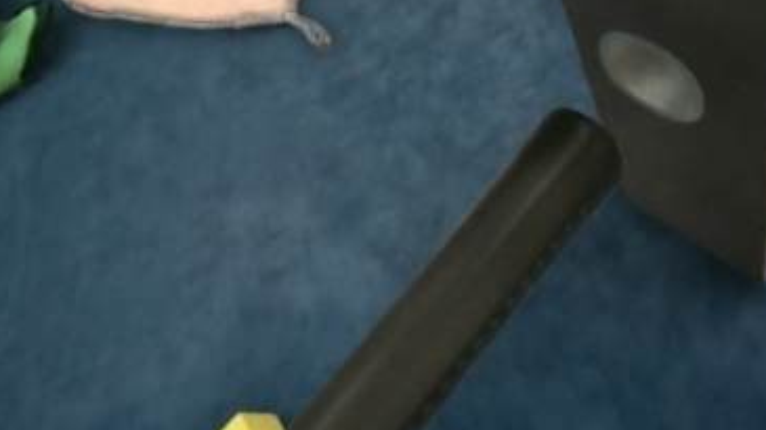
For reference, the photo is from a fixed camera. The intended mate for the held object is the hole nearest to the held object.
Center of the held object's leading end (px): [590, 138]
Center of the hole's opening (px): [648, 78]
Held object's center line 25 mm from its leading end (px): [520, 226]
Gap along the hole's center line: 19.4 mm
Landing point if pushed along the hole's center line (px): [640, 75]
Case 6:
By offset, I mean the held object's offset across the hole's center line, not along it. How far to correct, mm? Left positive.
-1.7 mm
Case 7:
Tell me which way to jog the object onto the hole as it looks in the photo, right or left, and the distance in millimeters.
Right, 1.7 millimeters
